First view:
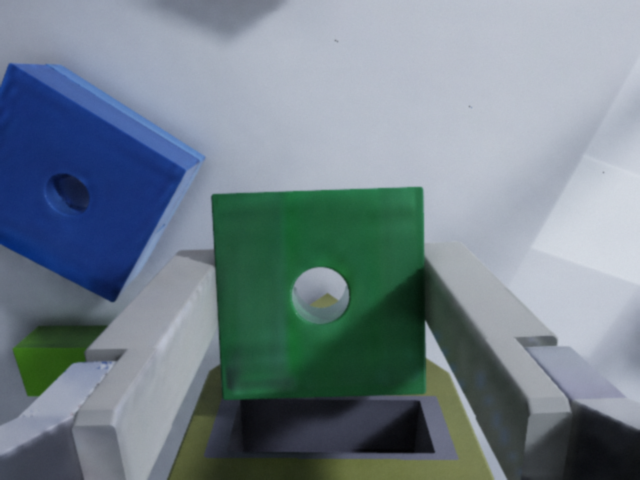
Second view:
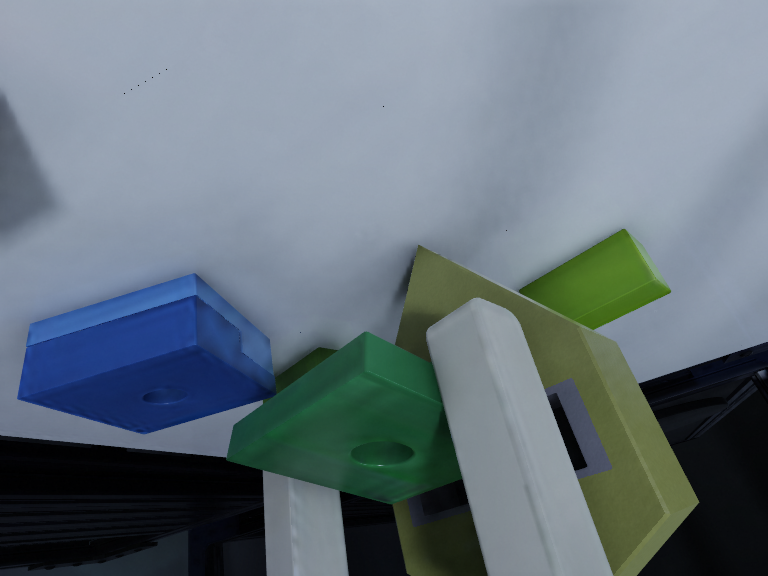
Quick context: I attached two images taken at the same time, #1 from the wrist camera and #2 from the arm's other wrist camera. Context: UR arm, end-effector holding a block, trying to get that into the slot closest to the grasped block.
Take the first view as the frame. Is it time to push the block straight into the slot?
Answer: Not yet. Tilt the block's rear end 3° right and 16° to the near side, pivoting on its leading end. Move the block 2.1 mm right and 4.4 mm to the near side. Then push it straight in.
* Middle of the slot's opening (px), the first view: (330, 424)
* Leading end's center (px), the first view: (323, 383)
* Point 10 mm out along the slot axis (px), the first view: (330, 398)
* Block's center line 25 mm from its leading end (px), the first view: (321, 304)
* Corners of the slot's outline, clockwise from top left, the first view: (239, 398), (419, 400), (435, 453), (226, 451)
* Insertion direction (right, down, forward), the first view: [0.00, 0.93, 0.36]
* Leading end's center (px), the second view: (454, 447)
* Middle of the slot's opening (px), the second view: (485, 459)
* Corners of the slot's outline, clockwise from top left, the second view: (409, 453), (556, 392), (587, 467), (424, 516)
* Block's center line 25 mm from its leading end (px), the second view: (394, 424)
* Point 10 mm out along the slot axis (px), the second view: (468, 460)
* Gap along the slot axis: 12.2 mm
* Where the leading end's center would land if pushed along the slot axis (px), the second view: (476, 447)
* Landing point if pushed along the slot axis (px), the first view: (323, 413)

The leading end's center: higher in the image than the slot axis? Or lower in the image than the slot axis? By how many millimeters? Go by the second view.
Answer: 3.8 mm higher

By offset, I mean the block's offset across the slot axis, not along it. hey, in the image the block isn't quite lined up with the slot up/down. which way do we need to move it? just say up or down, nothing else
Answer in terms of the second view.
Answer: down
